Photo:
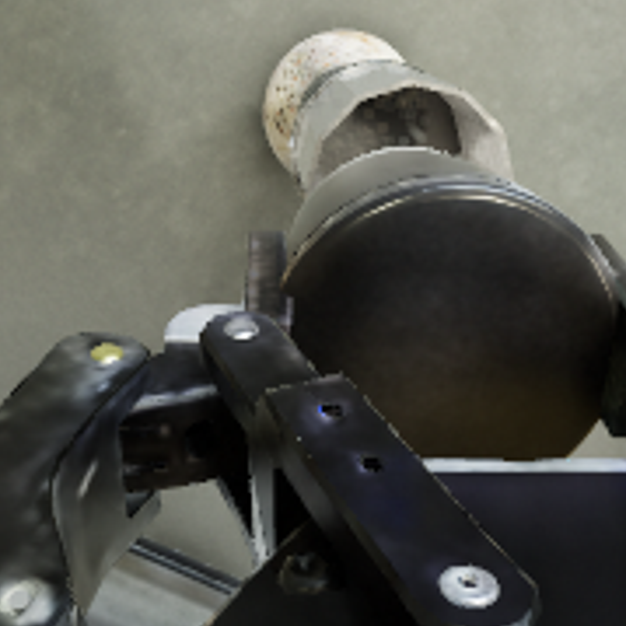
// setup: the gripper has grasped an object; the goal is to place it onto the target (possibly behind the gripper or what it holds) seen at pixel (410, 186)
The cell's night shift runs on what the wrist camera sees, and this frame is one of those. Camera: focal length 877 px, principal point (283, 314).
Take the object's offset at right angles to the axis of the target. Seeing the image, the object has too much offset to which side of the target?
The left

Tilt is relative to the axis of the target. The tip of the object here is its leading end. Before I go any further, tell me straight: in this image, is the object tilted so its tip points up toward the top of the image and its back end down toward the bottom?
Yes

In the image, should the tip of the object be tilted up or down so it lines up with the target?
down

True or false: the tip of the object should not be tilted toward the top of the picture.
True

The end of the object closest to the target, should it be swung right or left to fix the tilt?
It should be swung left.

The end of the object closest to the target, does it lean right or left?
It leans right.

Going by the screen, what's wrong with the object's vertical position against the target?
It's low
